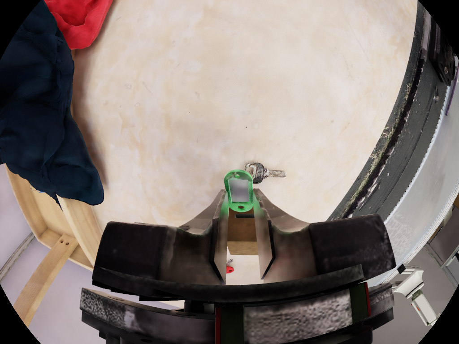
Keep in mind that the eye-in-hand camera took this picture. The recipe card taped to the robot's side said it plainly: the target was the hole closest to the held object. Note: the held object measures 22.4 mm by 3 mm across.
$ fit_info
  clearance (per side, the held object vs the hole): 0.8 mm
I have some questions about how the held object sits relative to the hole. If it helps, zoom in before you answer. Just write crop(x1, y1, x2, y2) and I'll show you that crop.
crop(180, 150, 280, 250)
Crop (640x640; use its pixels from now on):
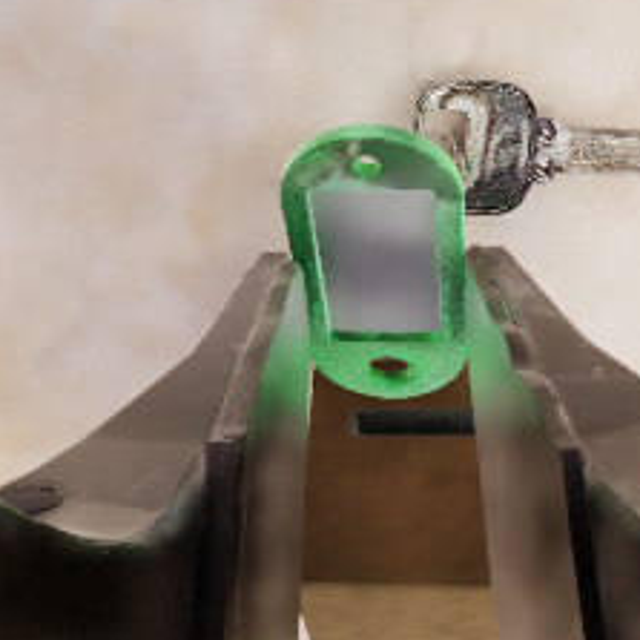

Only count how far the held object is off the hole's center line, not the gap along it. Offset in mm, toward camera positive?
4 mm

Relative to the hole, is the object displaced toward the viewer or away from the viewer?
Toward the viewer

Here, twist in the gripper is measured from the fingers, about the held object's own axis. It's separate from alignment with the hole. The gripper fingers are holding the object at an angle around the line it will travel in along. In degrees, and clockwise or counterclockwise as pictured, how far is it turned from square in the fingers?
7 degrees, clockwise

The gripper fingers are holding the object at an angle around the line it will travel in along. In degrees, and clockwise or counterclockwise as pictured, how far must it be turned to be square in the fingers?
7 degrees, counterclockwise

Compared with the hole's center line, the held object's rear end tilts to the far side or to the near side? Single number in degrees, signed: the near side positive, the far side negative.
-4

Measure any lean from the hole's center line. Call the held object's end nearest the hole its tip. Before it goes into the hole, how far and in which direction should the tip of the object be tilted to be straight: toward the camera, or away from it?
4° away from the camera

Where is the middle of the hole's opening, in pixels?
[430, 422]

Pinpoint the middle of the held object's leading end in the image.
[391, 391]

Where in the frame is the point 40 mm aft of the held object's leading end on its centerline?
[370, 187]

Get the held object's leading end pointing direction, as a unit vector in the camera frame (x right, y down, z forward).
[0.11, 0.76, 0.64]

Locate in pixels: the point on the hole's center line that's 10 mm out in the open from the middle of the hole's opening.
[428, 388]

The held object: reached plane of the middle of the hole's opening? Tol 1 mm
no

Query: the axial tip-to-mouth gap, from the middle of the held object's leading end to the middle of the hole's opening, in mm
16 mm

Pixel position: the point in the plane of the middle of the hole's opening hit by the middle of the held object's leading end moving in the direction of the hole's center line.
[398, 447]
